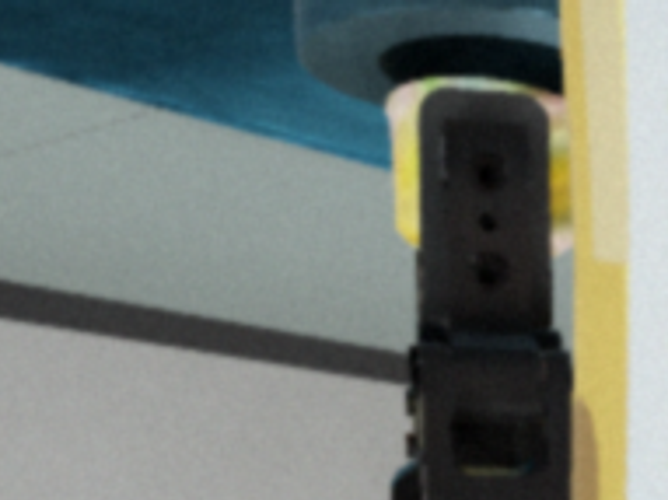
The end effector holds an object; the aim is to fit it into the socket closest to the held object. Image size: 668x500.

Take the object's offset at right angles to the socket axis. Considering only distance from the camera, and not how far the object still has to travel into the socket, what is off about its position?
It is too far from the camera

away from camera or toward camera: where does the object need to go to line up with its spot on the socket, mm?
toward camera, 8 mm

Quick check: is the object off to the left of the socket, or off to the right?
It's off to the left.
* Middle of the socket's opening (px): (491,71)
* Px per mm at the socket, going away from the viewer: 1.7
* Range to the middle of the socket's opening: 40.0 cm
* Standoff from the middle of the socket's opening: 4 mm
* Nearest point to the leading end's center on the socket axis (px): (491,94)
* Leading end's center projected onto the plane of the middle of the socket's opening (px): (483,84)
